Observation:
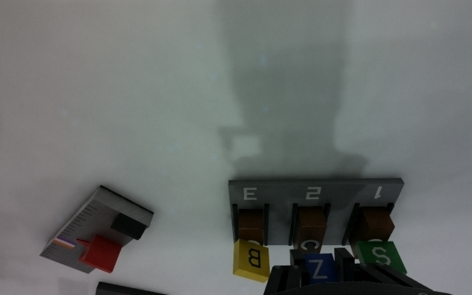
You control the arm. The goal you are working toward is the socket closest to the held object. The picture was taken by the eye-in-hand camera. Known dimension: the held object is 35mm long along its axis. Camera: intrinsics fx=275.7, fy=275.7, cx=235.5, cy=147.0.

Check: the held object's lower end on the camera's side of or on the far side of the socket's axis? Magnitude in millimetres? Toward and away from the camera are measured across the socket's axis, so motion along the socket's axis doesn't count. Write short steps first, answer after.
Leading end at (309, 244), socket at (310, 245)
Gap along the axis ≈ 0.6 mm
Pushed straight in, it lands at (309, 243)
Its miss has a component of 1.5 px towards the camera
Scale that way ≈ 0.72 px/mm
Offset = 1.5 / 0.72 = 2.1 mm
Answer: 2.1 mm to the camera's side
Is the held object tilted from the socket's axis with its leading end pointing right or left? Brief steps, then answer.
Leading end at (309, 244)
20 mm back along its center line: (316, 268)
If it were straight, that would be at (314, 270)
The difference has a component of 1.5 px right
At about 1.46 px/mm, that's 1.5 / 1.46 = 1.0 mm
Its rear end leans asin(1.0 / 20) = 3° that way, so its leading end points left
Answer: left
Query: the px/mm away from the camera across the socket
0.7
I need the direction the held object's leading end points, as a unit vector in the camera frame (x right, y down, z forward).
[0.00, -0.56, 0.83]
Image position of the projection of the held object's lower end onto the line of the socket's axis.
(310, 245)
